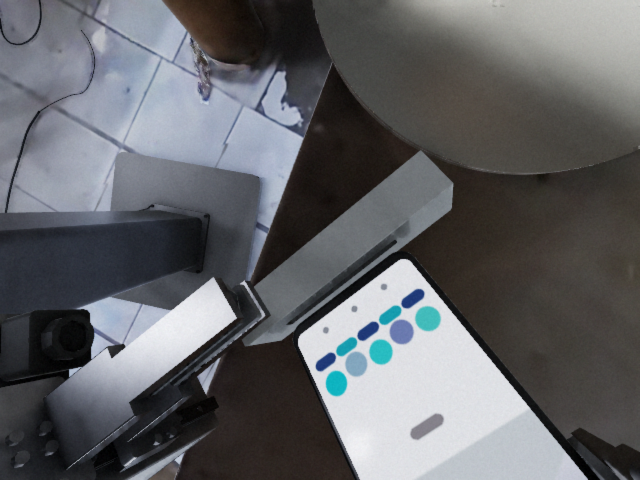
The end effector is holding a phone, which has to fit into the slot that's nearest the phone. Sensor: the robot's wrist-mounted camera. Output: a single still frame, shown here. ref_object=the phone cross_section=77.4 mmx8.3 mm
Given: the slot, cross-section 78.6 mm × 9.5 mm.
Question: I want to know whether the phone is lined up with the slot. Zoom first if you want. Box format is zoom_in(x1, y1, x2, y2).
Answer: zoom_in(170, 80, 500, 410)
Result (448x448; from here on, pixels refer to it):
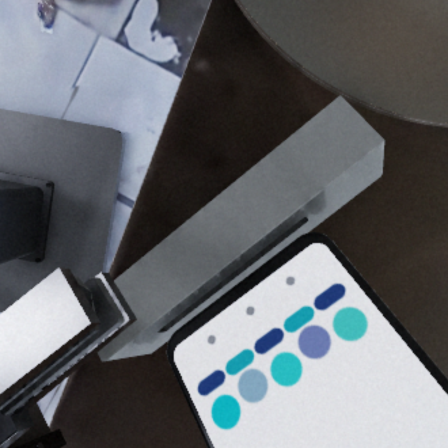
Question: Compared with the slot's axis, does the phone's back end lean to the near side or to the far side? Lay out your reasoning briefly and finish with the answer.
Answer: If it were straight, the phone would be seen about 78° from end-on
It's seen about 65° from end-on
Its back end leans 78 - 65 = 13° to the near side, so its leading end points to the far side
=> near side
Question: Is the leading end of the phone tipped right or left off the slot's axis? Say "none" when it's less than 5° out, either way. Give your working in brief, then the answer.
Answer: Leading end at (239, 286)
50 mm back along its center line: (313, 406)
If it were straight, that would be at (320, 403)
The difference has a component of 7.8 px left
At about 2.97 px/mm, that's 7.8 / 2.97 = 2.6 mm
Its back end leans asin(2.6 / 50) = 3° that way, so its leading end points right
=> none
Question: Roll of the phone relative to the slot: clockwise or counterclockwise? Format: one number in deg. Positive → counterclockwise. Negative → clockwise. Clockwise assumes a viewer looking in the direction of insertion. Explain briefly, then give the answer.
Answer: Across its leading end, its midline runs from (171, 337) to (310, 232)
Matched to the slot, that would run from (171, 337) to (310, 232)
So it's rolled about 0°
=> 0
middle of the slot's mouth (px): (231, 277)
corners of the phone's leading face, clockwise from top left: (166, 336), (307, 228), (313, 235), (176, 339)
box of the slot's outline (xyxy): [158, 216, 307, 332]
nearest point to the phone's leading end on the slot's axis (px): (241, 291)
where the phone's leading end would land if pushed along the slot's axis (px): (228, 271)
